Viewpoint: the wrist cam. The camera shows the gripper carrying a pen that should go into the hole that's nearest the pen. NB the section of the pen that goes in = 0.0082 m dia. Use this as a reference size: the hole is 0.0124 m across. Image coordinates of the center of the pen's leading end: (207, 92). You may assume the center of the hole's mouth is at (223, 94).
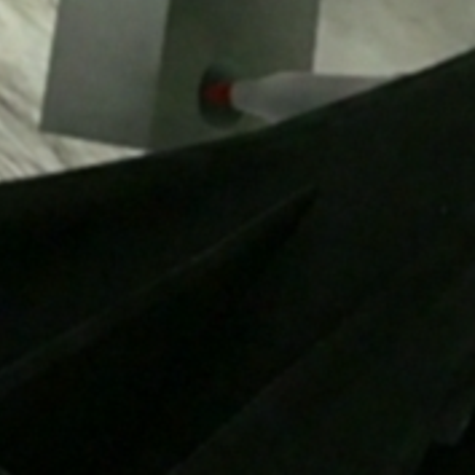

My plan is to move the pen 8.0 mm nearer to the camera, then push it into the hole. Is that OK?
Not yet. That move goes the wrong way. Move the pen 8.0 mm further from the camera. Then push it straight in.
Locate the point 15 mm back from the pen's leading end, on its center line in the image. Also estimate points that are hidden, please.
(277, 98)
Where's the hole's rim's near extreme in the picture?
(197, 91)
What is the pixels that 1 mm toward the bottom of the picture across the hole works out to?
5.8
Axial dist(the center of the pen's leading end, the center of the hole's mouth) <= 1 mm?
No
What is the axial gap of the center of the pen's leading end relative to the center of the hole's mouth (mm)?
4.2
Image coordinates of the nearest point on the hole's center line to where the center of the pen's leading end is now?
(240, 96)
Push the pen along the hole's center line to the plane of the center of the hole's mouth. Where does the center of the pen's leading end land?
(190, 90)
